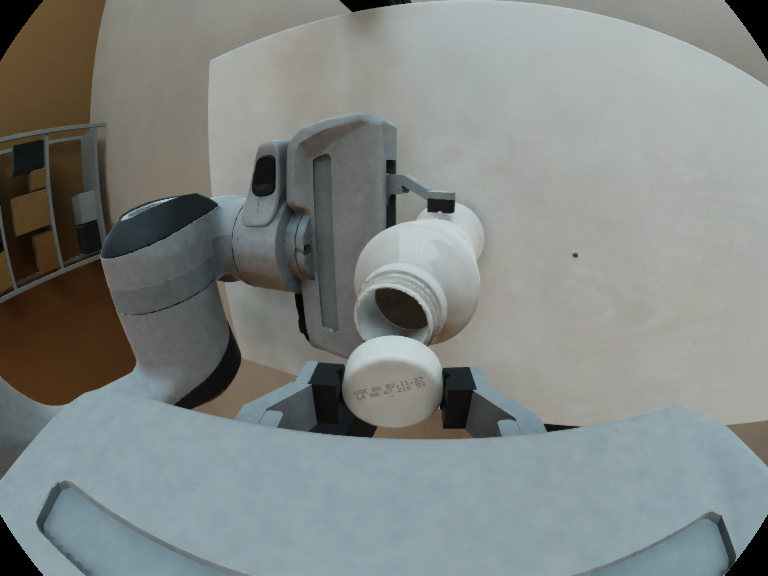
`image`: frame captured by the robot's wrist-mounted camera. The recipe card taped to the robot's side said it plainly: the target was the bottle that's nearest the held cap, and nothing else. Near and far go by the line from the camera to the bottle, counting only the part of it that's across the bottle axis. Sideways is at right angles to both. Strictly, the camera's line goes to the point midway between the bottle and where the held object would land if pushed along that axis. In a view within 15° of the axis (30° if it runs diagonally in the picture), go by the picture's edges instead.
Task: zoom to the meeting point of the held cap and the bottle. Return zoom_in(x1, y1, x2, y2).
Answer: zoom_in(280, 240, 490, 450)
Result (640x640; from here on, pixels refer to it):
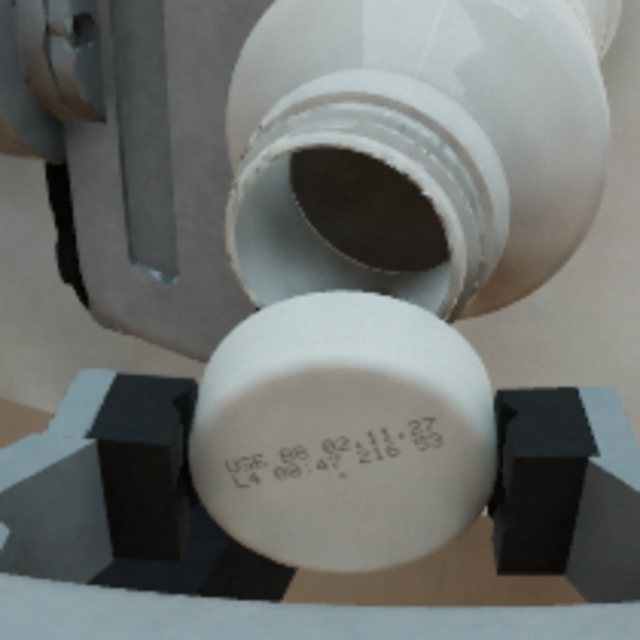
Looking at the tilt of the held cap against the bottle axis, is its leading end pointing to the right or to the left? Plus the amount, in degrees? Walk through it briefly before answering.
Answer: Leading end at [346, 412]
10 mm back along its center line: [342, 463]
If it were straight, that would be at [321, 459]
The difference has a component of 20.0 px to the right
At about 8.08 px/mm, that's 20.0 / 8.08 = 2.5 mm
Its back end leans asin(2.5 / 10) = 14° that way, so its leading end points to the left
Final answer: left, 14 degrees
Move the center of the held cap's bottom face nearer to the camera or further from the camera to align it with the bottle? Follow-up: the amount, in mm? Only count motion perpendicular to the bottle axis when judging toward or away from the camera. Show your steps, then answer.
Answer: Leading end at [346, 412], bottle at [338, 255]
Gap along the axis ≈ 8.9 mm
Pushed straight on, it lands at [365, 375]
Its miss has a component of 91.2 px further from the camera
Scale that way ≈ 6.0 px/mm
Offset = 91.2 / 6.0 = 15.2 mm
Final answer: nearer, 15.2 mm
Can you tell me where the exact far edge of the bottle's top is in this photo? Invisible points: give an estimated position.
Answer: [290, 342]
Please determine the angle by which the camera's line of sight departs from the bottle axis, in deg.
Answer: 33 degrees
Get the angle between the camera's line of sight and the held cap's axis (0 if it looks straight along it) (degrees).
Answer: 39 degrees
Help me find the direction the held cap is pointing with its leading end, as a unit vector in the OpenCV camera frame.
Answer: [0.06, -0.39, 0.92]
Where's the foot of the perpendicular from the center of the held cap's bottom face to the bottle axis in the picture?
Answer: [316, 287]
